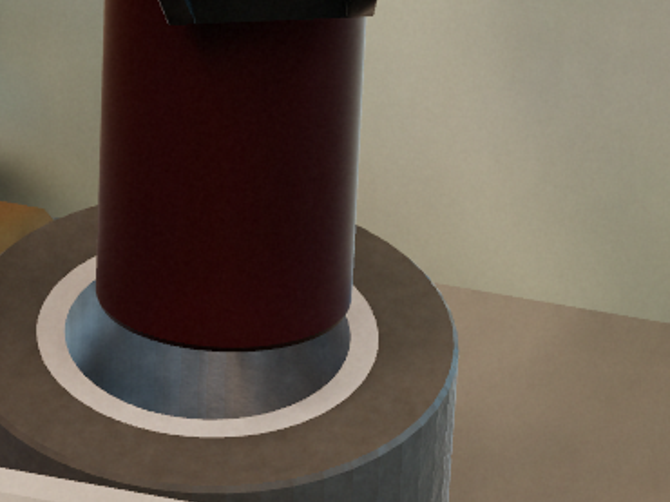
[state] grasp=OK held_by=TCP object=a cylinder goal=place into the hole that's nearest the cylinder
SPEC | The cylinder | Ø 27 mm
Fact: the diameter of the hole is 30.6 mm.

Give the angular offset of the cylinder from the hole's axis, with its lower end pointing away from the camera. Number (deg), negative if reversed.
-11.0
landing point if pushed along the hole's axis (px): (221,352)
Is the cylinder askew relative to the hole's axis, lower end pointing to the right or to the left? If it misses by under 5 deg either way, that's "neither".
neither
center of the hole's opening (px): (207,332)
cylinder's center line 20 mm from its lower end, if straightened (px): (228,142)
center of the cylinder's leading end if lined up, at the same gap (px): (209,279)
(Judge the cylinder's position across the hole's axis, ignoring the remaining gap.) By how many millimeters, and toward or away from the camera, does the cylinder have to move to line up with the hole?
4 mm away from the camera.
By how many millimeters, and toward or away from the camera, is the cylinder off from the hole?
4 mm toward the camera.
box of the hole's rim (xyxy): [64, 249, 350, 419]
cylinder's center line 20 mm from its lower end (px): (230,124)
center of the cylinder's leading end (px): (223,299)
